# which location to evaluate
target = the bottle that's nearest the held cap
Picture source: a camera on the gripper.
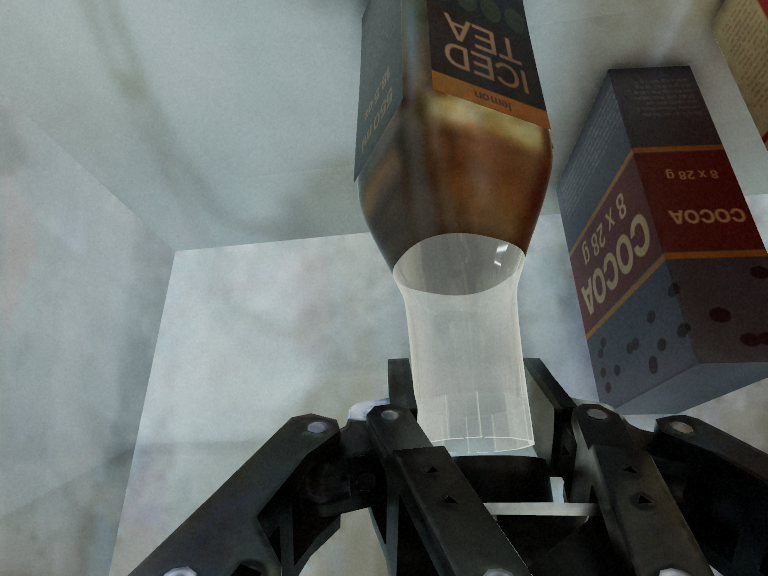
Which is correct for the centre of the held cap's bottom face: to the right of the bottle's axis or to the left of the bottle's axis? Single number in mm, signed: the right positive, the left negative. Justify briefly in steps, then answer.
Leading end at (476, 462), bottle at (474, 446)
Gap along the axis ≈ 4.5 mm
Pushed straight on, it lands at (474, 446)
Its miss has a component of 0.4 px to the right
Scale that way ≈ 3.36 px/mm
Offset = 0.4 / 3.36 = 0.1 mm
Answer: 0.1
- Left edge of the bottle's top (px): (415, 448)
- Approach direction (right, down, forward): [-0.01, -0.90, 0.43]
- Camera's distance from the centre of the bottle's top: 15.5 cm
